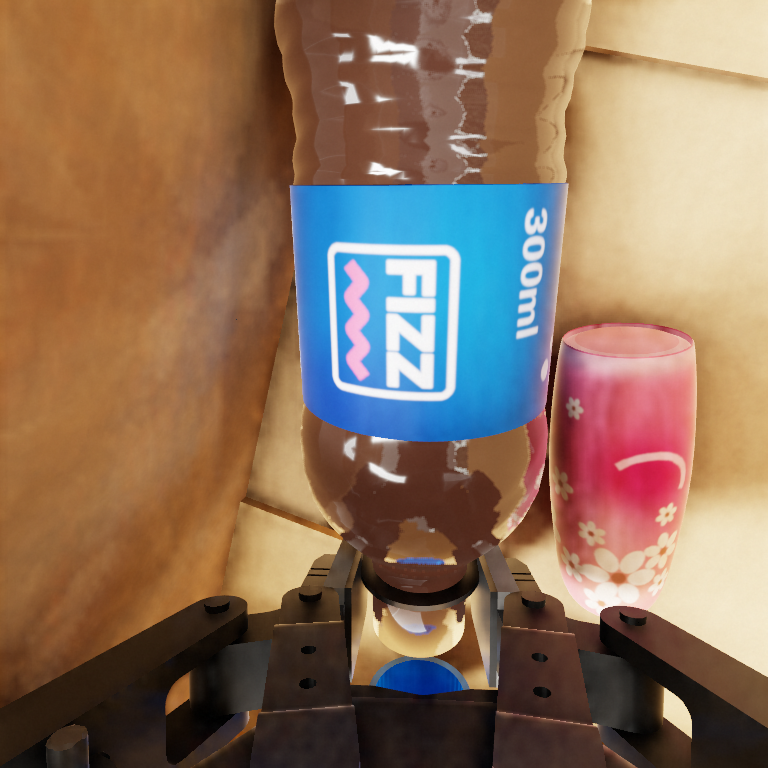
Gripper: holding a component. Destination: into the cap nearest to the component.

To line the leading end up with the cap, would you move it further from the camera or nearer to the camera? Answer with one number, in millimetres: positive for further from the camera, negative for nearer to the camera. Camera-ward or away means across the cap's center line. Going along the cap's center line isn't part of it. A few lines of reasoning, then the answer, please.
Leading end at (418, 621), cap at (419, 695)
Gap along the axis ≈ 23.6 mm
Pushed straight in, it lands at (418, 688)
Its miss has a component of 6.9 px further from the camera
Scale that way ≈ 2.87 px/mm
Offset = 6.9 / 2.87 = 2.4 mm
Answer: -2.4
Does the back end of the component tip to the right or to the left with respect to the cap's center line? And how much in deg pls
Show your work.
Leading end at (418, 621)
50 mm back along its center line: (421, 460)
If it were straight, that would be at (418, 456)
The difference has a component of 3.3 px to the right
At about 4.03 px/mm, that's 3.3 / 4.03 = 0.8 mm
Its back end leans asin(0.8 / 50) = 1° that way, so its leading end points to the left
Answer: right, 1 degree
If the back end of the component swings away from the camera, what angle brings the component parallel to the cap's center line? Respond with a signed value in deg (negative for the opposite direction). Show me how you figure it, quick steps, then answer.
If it were straight, the component would be seen about 49° from end-on
It's seen about 47° from end-on
Its back end leans 49 - 47 = 2° nearer to the camera, so its leading end points further from the camera
Answer: 2
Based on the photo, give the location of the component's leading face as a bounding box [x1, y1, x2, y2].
[373, 589, 464, 657]
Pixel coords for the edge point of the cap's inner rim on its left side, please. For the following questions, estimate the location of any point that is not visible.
(373, 693)
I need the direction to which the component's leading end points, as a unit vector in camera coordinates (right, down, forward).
[0.01, 0.94, 0.35]
